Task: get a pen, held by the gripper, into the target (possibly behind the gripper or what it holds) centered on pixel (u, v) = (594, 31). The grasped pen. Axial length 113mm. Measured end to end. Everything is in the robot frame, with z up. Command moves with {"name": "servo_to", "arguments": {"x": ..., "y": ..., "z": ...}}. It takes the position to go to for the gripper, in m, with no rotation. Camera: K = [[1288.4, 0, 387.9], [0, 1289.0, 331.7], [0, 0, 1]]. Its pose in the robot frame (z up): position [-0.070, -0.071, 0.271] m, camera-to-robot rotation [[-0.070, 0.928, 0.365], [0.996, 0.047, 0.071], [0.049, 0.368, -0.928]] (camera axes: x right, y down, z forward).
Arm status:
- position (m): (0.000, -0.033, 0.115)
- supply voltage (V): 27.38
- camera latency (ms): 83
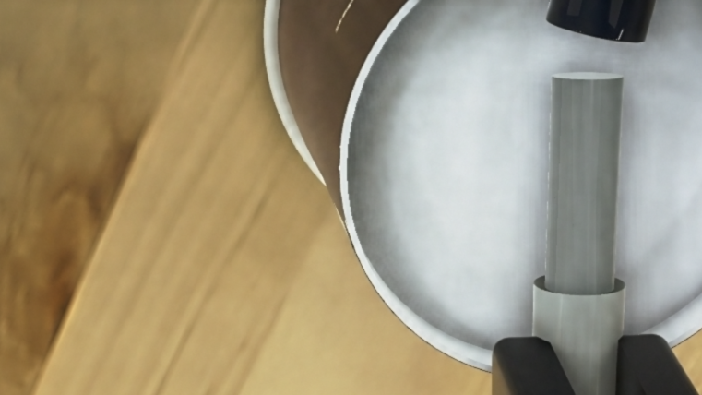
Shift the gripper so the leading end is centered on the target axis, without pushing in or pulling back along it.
{"name": "servo_to", "arguments": {"x": 0.000, "y": -0.034, "z": 0.117}}
